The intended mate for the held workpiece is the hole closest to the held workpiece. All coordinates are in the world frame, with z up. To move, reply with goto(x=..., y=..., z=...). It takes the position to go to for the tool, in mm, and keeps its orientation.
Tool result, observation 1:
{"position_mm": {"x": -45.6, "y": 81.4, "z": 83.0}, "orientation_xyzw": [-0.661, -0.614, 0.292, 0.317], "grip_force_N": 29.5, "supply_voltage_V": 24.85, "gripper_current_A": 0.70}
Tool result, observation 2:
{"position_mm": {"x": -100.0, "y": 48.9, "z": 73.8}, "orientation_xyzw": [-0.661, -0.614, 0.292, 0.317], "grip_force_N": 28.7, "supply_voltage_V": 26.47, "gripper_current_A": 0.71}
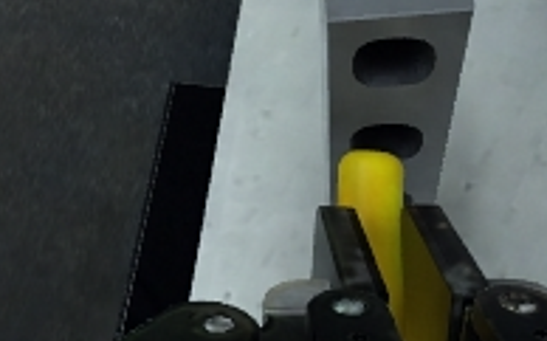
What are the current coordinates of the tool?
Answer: {"x": -100.0, "y": 48.9, "z": 73.8}

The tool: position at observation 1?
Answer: {"x": -45.6, "y": 81.4, "z": 83.0}
